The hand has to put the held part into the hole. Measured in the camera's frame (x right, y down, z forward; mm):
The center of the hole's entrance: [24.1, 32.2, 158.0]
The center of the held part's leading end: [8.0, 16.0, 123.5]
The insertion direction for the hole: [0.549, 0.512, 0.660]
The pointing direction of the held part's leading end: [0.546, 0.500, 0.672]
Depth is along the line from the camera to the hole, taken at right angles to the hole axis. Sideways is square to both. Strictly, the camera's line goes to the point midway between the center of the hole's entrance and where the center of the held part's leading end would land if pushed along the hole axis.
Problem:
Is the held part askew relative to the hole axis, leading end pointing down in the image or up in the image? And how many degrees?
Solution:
0 deg
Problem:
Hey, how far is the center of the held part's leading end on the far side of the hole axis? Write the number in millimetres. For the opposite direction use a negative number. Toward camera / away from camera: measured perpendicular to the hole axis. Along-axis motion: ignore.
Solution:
-11
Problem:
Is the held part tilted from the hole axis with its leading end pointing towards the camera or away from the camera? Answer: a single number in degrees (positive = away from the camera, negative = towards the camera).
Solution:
1
